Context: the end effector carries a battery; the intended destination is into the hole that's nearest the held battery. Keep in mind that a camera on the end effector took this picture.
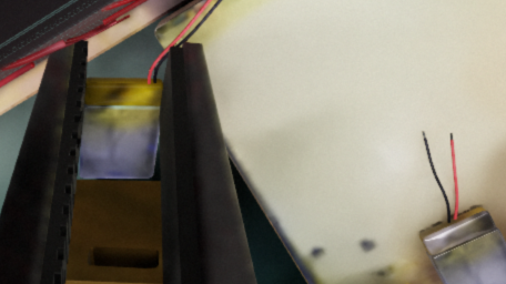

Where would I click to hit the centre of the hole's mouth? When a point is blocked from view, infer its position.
[123, 257]
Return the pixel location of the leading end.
[115, 173]
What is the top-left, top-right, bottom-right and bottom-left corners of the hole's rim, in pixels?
[89, 246], [159, 249], [158, 268], [86, 266]
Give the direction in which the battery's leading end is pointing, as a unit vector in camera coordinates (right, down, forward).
[-0.08, 0.85, 0.52]
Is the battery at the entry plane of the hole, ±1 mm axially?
no
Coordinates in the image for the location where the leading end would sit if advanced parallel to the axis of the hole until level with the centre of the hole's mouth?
[122, 252]
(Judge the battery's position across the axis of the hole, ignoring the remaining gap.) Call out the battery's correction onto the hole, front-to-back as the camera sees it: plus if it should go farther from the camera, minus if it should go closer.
-1.7 mm
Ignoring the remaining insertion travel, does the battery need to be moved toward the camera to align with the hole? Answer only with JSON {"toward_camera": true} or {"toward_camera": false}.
{"toward_camera": true}
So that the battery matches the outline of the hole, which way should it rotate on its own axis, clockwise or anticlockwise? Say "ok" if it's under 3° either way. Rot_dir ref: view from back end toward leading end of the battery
clockwise
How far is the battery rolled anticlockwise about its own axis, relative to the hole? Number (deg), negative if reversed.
+11
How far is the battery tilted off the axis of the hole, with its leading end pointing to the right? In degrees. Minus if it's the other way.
-8
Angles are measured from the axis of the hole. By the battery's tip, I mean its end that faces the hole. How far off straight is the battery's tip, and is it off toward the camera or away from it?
4°, toward the camera
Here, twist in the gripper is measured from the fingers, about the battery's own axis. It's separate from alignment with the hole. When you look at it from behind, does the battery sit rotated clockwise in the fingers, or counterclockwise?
counterclockwise
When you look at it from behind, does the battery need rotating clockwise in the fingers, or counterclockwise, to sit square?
clockwise
